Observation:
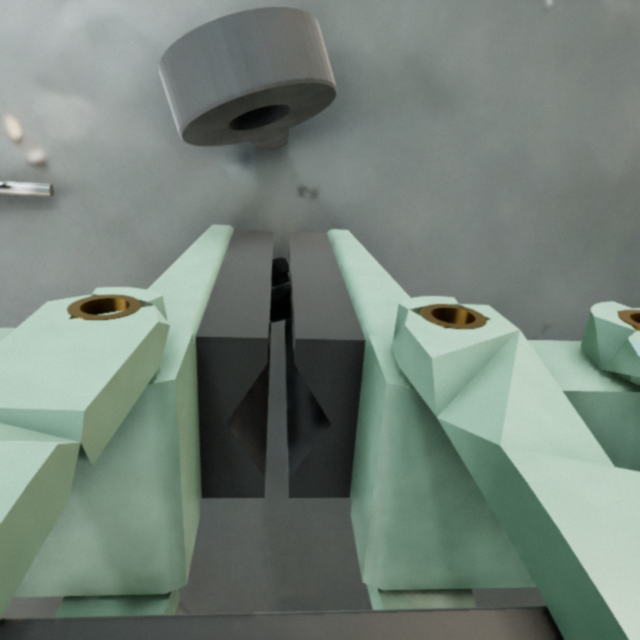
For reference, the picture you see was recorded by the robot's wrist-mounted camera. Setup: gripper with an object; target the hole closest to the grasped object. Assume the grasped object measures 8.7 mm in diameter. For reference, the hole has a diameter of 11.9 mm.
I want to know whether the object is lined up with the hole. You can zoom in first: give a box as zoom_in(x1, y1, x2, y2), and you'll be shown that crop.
zoom_in(80, 40, 430, 390)
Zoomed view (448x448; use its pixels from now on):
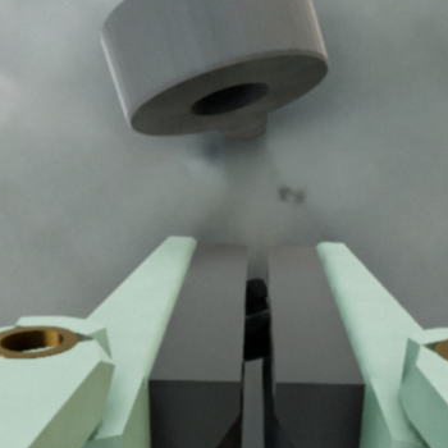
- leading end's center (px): [246, 281]
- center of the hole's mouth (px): [230, 99]
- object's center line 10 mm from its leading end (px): [266, 344]
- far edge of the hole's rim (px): [232, 110]
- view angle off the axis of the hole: 75°
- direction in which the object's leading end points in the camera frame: [-0.30, -0.95, -0.09]
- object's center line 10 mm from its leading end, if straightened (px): [265, 344]
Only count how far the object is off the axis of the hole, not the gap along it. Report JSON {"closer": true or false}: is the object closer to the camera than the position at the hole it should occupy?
{"closer": false}
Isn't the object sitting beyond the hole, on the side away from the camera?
Yes
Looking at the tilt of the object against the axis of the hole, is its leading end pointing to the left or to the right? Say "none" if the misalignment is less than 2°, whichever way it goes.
none
